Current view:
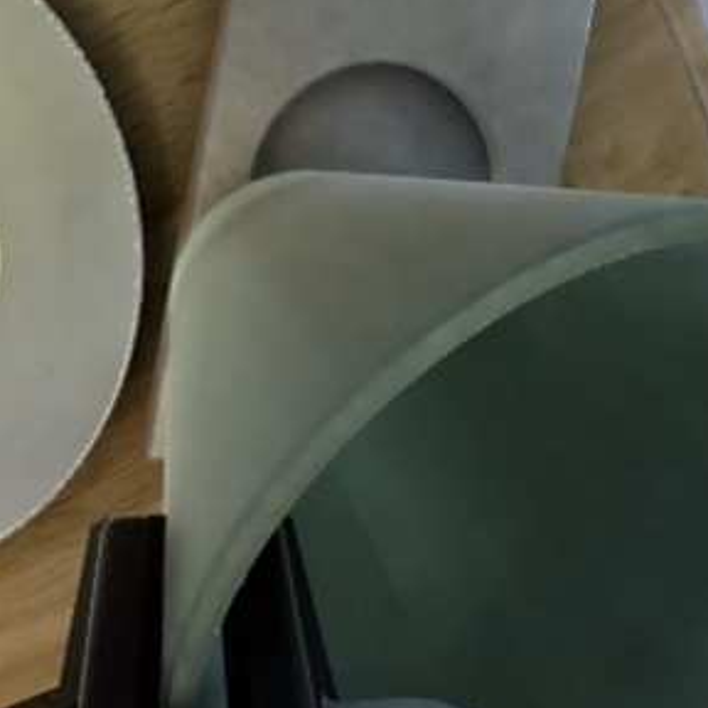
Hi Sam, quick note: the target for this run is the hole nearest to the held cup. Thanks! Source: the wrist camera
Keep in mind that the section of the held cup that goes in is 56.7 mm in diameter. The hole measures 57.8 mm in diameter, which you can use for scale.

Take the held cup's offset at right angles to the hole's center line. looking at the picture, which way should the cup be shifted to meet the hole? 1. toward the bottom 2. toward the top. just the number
2
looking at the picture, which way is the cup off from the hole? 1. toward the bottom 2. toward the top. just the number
1
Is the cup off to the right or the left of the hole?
It's off to the left.
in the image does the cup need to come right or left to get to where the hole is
right
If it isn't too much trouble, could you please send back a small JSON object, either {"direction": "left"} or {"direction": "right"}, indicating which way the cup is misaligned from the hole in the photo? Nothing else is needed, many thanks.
{"direction": "left"}
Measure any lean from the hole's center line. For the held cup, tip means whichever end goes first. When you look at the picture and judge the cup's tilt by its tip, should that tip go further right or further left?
The tip should go further right.
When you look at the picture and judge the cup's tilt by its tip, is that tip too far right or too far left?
The tip is too far left.
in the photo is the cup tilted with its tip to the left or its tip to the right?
left
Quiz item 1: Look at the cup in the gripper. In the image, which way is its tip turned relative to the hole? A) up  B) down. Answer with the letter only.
A
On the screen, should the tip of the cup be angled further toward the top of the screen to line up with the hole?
No
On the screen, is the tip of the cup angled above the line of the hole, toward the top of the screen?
Yes
